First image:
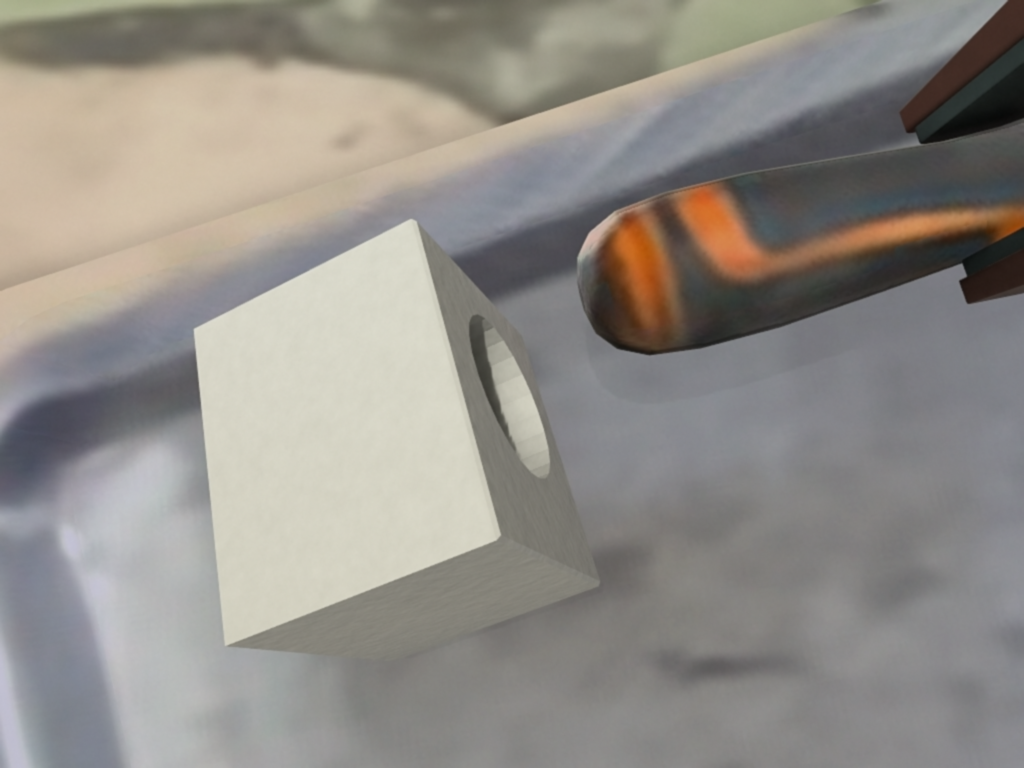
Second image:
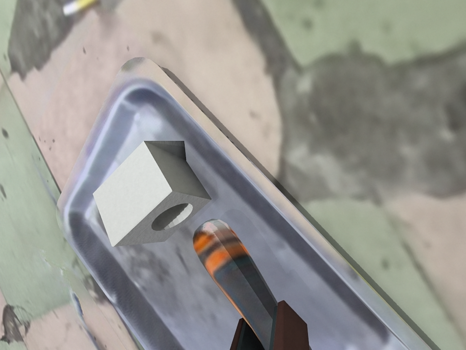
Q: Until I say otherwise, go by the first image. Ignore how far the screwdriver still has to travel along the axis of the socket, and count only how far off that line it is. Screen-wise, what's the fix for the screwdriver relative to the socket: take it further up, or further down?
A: Take it further down on the screen.
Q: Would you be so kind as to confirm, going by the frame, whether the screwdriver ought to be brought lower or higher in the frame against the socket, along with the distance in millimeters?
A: Lower, 10.7 mm
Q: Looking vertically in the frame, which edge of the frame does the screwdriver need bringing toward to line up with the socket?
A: The bottom edge
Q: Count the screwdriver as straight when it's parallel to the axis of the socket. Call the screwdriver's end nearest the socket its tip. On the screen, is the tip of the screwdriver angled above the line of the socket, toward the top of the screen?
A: Yes
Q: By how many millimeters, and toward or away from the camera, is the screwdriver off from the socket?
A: 10.3 mm away from the camera.
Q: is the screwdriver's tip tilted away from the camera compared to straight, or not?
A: no
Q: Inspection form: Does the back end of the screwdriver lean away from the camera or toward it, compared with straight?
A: The back end leans 11° away from the camera.
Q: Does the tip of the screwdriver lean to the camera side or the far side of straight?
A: It leans to the camera side, by 11°.
